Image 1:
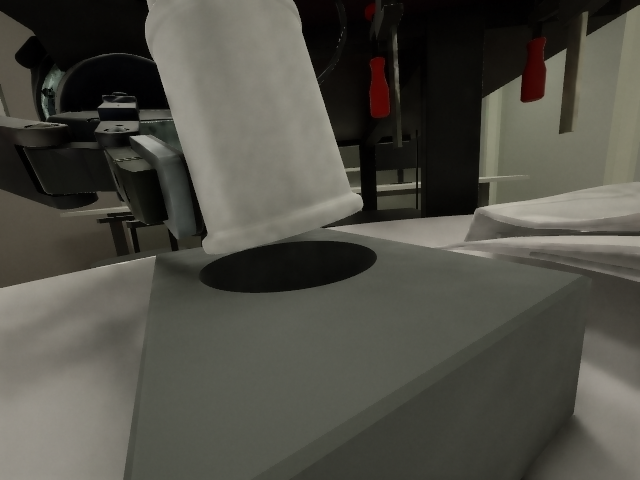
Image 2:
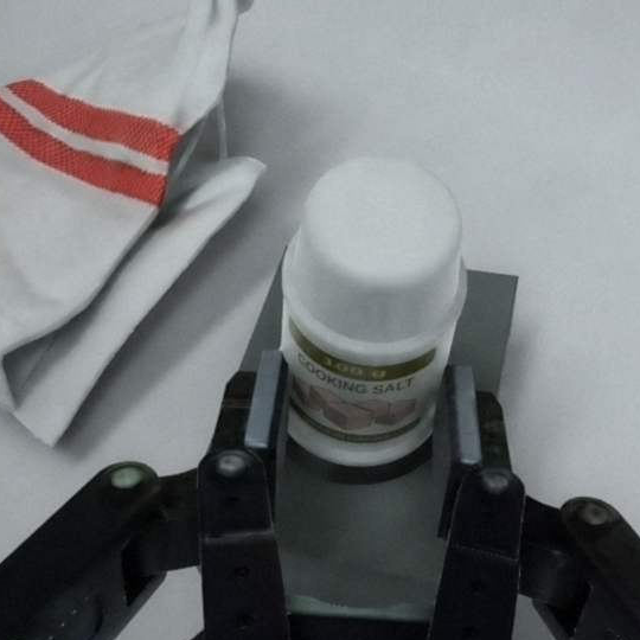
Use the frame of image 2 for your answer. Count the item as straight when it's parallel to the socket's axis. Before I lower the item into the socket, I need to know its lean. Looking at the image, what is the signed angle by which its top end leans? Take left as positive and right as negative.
-6°
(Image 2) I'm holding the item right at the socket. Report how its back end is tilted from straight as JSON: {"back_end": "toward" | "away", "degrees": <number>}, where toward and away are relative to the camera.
{"back_end": "toward", "degrees": 9}
